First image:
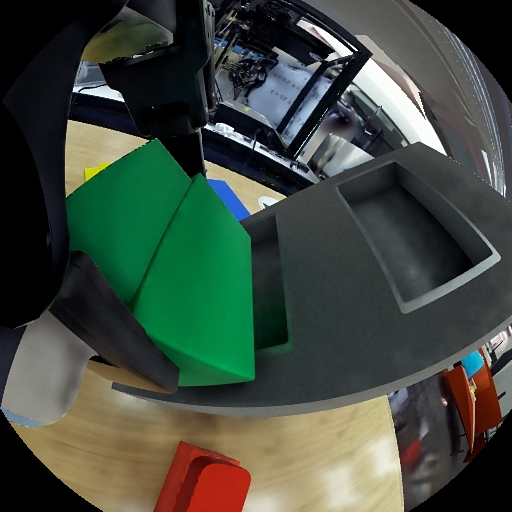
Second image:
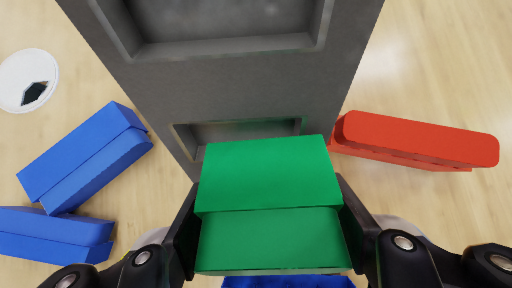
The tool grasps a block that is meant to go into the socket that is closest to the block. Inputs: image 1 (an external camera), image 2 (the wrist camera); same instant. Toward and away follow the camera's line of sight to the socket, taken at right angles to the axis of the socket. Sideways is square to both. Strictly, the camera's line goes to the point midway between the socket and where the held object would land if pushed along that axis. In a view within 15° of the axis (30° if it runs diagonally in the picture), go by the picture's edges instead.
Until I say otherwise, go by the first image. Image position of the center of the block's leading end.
[218, 304]
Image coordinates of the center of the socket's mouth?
[242, 276]
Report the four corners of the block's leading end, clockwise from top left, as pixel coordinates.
[200, 262], [251, 236], [255, 380], [179, 386]
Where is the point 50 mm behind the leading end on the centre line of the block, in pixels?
[113, 210]
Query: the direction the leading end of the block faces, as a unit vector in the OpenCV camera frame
[0.50, 0.62, 0.60]
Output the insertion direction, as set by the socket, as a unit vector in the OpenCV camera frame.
[0.52, 0.62, 0.59]
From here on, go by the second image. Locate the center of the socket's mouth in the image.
[240, 142]
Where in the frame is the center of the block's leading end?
[265, 155]
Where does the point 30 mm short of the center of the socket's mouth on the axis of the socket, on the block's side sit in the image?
[238, 190]
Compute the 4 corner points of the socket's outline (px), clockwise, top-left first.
[171, 124], [302, 117], [294, 157], [194, 161]
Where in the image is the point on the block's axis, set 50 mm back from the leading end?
[270, 249]
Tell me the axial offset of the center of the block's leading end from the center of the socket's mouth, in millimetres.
4.4 mm
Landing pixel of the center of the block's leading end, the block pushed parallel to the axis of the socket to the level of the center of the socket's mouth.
[264, 149]
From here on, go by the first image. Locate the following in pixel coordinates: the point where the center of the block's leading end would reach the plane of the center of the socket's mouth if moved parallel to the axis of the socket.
[224, 309]
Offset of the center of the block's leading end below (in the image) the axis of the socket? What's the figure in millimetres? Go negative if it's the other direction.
+15.2
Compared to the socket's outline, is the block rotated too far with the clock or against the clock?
against
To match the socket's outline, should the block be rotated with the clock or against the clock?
with
